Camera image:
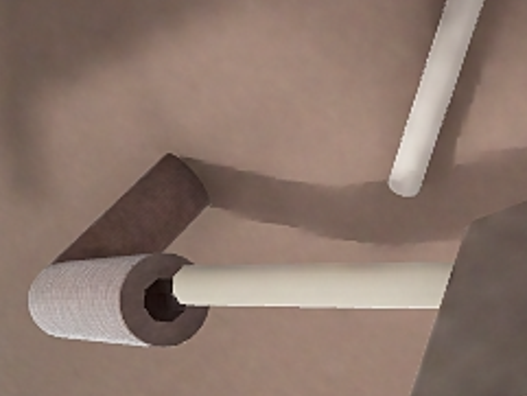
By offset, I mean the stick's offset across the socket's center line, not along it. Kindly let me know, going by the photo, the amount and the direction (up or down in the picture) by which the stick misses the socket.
Up, 1.7 mm

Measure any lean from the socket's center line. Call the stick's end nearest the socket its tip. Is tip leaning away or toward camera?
toward
